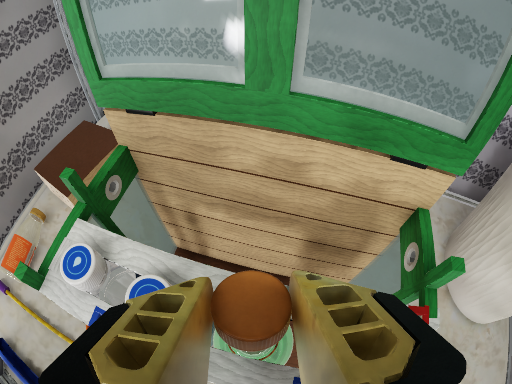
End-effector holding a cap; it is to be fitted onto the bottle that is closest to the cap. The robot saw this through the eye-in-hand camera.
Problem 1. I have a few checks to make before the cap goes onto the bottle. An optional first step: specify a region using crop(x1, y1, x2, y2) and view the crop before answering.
crop(180, 254, 310, 384)
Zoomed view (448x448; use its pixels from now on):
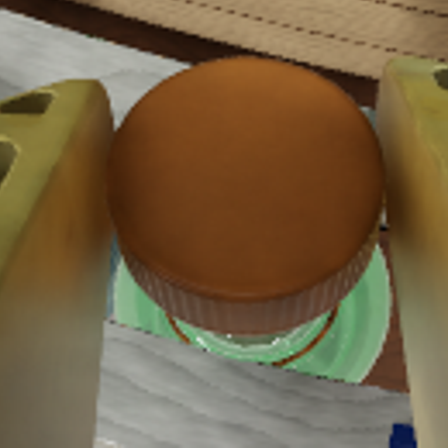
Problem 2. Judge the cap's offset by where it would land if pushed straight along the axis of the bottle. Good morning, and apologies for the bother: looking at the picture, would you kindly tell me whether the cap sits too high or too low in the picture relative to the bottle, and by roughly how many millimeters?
Too high, by 4.7 mm
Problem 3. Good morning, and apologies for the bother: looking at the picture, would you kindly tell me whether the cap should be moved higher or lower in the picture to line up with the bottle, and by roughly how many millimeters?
Lower, by 4.7 mm
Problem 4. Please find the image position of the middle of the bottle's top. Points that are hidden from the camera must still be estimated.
(250, 278)
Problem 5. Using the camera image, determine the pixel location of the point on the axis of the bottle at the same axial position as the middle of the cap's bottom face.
(251, 254)
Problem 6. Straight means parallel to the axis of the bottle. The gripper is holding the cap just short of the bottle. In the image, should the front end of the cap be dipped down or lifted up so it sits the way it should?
up
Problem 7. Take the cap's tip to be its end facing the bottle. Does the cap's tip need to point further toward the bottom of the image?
No
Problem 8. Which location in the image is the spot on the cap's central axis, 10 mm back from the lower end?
(245, 177)
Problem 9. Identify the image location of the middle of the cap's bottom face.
(246, 215)
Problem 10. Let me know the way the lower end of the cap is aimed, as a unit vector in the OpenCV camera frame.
[0.00, 0.79, 0.62]
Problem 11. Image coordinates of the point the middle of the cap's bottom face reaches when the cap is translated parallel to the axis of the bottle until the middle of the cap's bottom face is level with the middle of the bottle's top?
(247, 248)
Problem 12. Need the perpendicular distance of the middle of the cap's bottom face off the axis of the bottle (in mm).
4.7 mm
